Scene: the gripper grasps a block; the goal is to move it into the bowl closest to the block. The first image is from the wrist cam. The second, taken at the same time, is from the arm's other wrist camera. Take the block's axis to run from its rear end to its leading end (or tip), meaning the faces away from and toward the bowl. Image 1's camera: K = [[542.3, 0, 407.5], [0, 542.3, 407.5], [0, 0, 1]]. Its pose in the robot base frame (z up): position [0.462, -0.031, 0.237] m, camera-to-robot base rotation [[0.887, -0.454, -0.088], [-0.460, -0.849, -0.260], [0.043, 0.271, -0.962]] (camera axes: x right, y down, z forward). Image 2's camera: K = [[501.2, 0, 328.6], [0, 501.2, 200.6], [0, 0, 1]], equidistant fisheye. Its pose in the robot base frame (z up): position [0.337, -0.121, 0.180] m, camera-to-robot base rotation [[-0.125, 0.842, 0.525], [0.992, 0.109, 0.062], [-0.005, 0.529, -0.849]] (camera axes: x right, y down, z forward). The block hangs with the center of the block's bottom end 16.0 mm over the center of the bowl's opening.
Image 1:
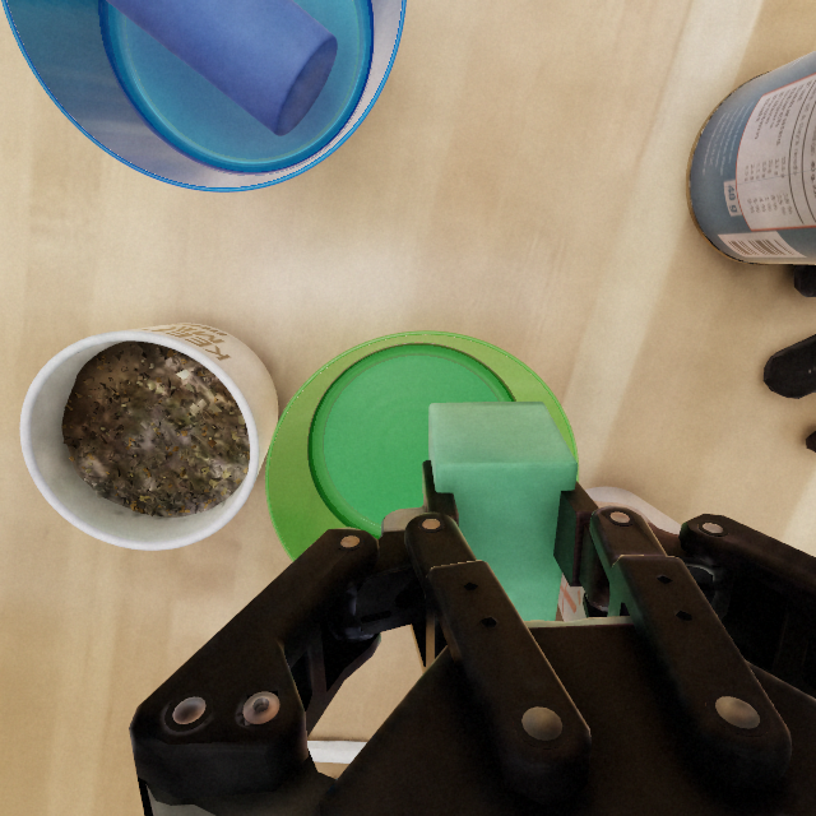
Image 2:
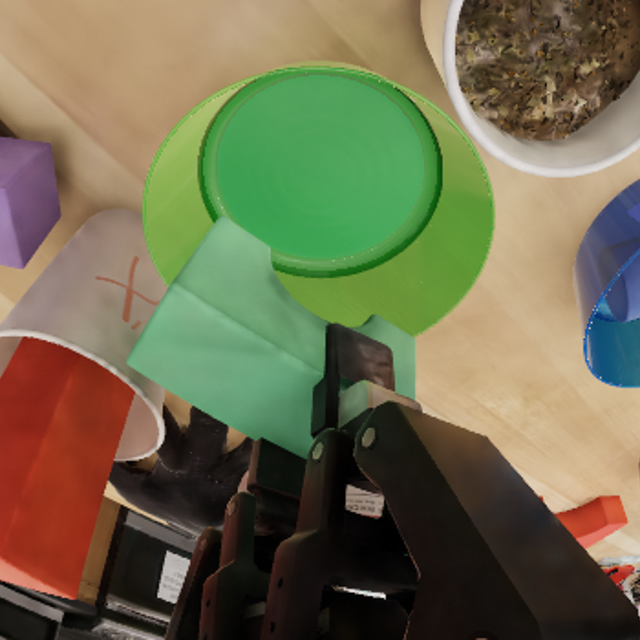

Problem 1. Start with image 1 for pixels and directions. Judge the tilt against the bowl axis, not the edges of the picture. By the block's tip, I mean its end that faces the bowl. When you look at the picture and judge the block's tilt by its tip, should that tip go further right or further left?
The tip should go further left.
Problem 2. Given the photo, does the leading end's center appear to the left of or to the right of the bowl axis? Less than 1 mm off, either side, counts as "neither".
Right
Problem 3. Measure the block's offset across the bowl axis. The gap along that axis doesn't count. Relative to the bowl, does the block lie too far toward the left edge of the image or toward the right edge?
It lies too far toward the right edge.
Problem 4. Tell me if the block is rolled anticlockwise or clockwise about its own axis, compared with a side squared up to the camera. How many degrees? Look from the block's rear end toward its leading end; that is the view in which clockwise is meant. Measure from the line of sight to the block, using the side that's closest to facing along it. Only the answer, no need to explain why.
14° clockwise
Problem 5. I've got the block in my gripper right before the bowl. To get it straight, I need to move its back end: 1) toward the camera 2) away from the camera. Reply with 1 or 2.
1
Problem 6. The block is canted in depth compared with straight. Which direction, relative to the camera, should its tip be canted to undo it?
Away from the camera
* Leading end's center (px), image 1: [480, 496]
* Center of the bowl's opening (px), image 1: [423, 488]
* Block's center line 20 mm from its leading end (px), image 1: [489, 533]
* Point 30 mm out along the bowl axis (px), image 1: [430, 526]
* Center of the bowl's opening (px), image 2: [317, 243]
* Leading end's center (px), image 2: [292, 315]
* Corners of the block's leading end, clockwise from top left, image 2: [221, 212], [418, 337], [352, 396], [173, 289]
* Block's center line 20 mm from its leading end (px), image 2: [280, 356]
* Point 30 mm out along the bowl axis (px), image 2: [314, 307]
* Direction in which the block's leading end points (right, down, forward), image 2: [0.13, -0.42, 0.90]
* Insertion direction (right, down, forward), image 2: [0.01, -0.53, 0.85]
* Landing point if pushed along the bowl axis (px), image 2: [295, 283]
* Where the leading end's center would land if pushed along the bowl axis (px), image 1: [473, 478]
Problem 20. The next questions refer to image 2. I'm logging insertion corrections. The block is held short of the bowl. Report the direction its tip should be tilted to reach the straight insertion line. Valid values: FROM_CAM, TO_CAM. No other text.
TO_CAM
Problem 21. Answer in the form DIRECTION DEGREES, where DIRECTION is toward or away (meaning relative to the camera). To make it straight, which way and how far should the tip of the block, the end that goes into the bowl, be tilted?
toward 6
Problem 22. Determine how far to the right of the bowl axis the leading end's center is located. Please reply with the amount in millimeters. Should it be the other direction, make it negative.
-6.4
